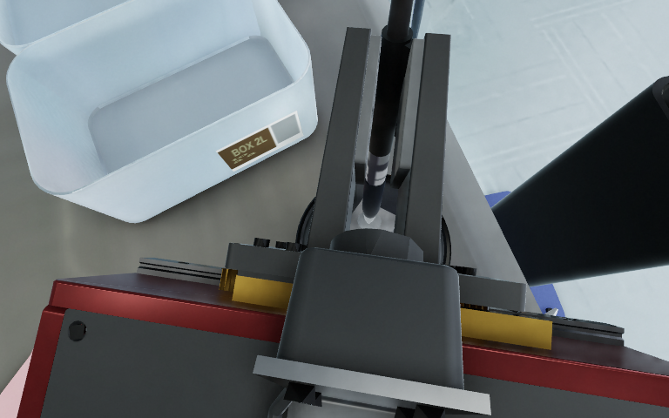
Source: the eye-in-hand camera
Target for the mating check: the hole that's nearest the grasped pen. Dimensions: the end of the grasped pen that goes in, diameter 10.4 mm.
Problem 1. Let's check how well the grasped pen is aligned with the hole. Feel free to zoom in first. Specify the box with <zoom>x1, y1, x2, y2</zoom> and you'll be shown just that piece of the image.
<zoom>320, 170, 420, 270</zoom>
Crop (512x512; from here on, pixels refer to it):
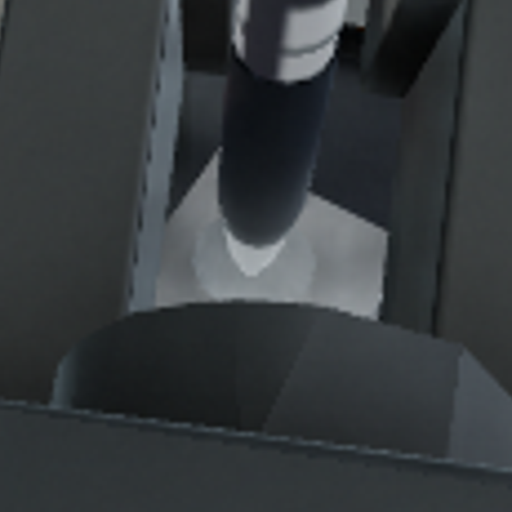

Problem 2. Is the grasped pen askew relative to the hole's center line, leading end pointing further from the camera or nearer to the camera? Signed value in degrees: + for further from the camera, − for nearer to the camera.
7

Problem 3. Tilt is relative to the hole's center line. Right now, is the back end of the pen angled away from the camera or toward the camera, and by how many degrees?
Toward the camera, 7 degrees

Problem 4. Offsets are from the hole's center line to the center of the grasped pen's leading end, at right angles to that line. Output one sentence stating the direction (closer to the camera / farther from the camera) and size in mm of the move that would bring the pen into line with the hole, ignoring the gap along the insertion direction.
Move it 6 mm farther from the camera.

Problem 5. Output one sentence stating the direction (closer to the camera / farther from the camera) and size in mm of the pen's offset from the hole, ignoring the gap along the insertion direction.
The pen is 6 mm closer to the camera.
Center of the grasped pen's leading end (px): (250, 266)
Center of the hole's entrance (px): (253, 260)
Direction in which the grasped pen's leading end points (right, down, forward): [0.03, 0.46, 0.89]
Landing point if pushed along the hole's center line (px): (245, 298)
